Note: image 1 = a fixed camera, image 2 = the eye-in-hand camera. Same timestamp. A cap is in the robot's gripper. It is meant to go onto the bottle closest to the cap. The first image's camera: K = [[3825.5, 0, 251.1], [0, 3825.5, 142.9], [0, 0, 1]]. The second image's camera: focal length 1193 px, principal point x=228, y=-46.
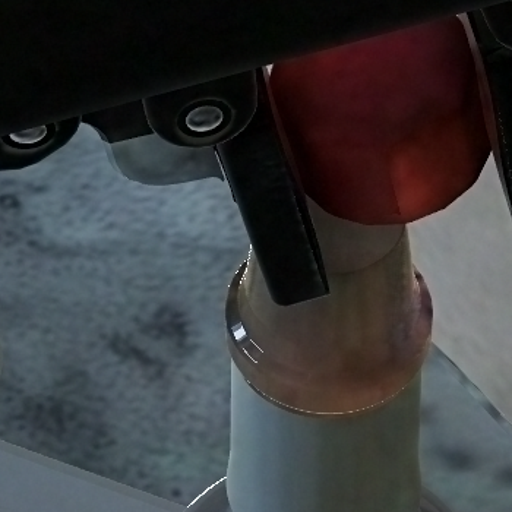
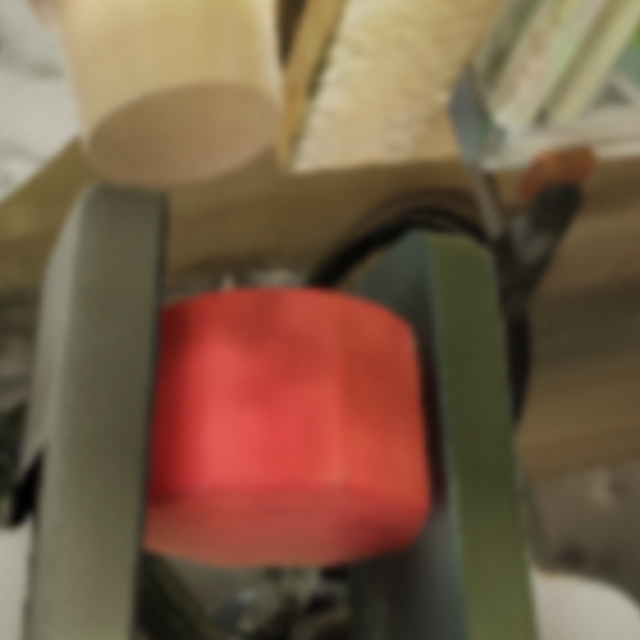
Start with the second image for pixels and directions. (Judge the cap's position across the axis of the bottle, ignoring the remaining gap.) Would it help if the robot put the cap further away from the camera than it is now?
No
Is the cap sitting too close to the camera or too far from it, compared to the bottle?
Too far
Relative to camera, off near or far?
Far
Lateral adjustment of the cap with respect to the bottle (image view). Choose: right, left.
Left
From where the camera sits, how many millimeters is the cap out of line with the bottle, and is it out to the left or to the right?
4 mm, to the right
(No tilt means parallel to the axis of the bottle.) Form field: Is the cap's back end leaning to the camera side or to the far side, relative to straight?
The back end leans 3° to the camera side.
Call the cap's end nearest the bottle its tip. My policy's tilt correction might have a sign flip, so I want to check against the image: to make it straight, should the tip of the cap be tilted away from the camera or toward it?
The tip should be tilted toward the camera.
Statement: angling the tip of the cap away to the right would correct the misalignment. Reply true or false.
false
